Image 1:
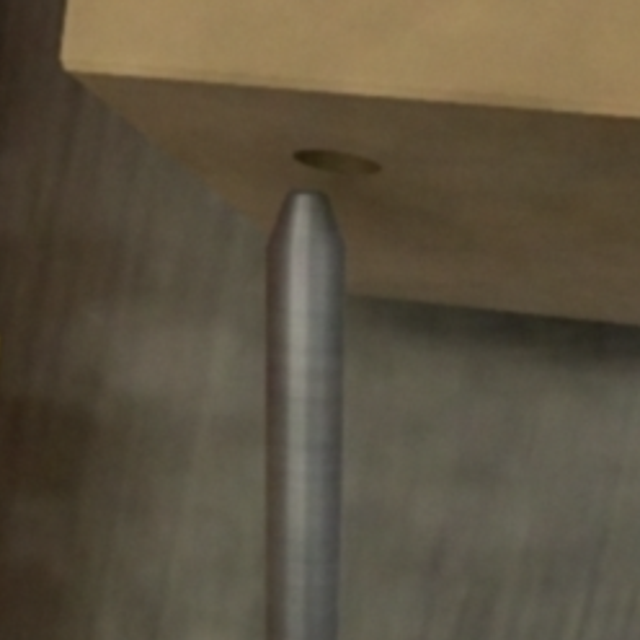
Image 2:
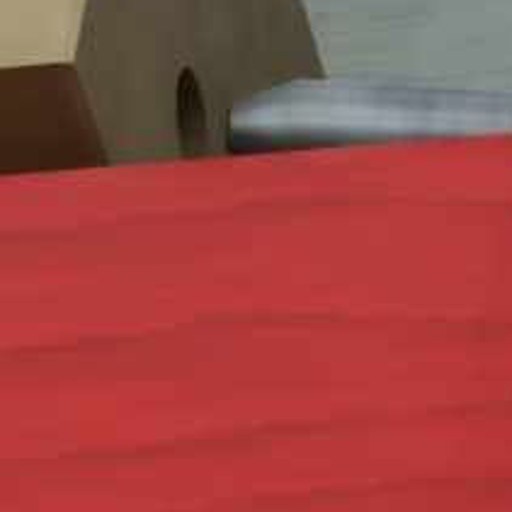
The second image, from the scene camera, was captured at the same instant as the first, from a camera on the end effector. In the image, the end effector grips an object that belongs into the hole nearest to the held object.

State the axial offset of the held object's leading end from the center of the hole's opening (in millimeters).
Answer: 2.4

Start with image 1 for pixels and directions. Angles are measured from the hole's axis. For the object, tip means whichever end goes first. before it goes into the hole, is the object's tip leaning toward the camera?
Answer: yes

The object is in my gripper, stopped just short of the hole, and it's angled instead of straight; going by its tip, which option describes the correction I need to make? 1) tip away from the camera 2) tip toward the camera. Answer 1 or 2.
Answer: 1

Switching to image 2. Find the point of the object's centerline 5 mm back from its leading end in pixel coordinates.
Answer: (313, 133)

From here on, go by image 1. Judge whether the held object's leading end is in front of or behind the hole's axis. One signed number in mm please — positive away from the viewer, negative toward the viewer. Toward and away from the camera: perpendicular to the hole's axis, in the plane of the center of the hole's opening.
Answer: -0.6

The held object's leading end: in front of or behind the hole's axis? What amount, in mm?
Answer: 0.6 mm in front

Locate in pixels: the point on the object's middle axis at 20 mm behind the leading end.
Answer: (304, 461)

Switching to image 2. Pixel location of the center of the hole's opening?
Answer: (192, 124)

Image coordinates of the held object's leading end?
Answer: (225, 128)

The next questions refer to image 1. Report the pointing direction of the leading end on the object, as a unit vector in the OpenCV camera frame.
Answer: [0.02, -0.95, -0.31]

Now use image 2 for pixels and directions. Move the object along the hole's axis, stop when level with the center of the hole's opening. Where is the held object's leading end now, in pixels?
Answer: (184, 132)

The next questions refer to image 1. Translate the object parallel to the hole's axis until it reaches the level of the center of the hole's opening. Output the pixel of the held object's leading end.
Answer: (311, 156)

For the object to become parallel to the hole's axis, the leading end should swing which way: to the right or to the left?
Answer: right

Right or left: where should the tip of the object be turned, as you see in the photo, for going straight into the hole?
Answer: right

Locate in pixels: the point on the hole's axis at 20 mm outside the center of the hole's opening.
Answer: (300, 434)

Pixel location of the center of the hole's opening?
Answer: (337, 162)

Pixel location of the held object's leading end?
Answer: (306, 189)

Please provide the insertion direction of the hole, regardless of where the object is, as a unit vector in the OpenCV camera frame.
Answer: [0.14, -0.99, -0.08]

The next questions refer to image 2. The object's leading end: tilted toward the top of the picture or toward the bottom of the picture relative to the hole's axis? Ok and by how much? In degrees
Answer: 8 degrees up

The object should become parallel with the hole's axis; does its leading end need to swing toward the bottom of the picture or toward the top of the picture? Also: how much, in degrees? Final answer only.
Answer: 8 degrees down
